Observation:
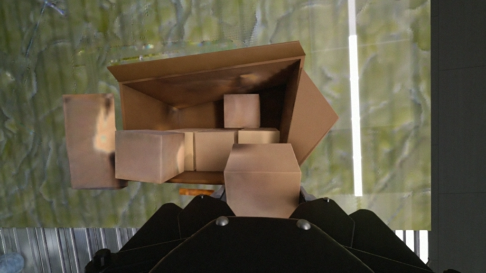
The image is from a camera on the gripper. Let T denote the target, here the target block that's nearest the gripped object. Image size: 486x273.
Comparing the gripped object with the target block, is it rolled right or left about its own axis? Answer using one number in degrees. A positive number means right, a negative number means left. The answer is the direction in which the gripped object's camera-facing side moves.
-2
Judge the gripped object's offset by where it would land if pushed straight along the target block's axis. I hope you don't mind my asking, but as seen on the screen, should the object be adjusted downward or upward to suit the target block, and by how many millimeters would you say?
Upward, 9 mm
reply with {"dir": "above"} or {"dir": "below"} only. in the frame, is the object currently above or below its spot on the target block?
{"dir": "below"}
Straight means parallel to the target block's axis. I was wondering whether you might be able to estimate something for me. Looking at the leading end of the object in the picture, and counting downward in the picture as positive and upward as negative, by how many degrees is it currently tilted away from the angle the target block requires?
-17°
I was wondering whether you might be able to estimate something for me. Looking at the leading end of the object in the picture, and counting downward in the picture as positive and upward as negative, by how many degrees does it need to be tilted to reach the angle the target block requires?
+17°
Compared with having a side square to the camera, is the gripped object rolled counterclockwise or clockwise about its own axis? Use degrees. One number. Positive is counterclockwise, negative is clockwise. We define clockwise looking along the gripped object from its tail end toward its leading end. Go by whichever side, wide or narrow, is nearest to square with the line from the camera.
0
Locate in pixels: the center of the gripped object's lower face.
(261, 166)
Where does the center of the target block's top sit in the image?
(258, 151)
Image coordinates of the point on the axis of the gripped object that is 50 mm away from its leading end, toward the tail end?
(261, 197)
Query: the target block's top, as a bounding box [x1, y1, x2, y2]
[238, 130, 279, 172]
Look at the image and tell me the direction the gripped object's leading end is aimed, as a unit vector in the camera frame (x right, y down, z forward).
[0.09, -0.38, 0.92]
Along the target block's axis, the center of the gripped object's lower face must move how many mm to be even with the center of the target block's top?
Can't tell exactly when looking along the axis: about 34 to 61 mm. A look from the side would settle it.
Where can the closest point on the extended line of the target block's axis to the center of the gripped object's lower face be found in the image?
(256, 158)
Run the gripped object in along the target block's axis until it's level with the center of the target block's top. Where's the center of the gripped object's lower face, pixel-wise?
(262, 158)
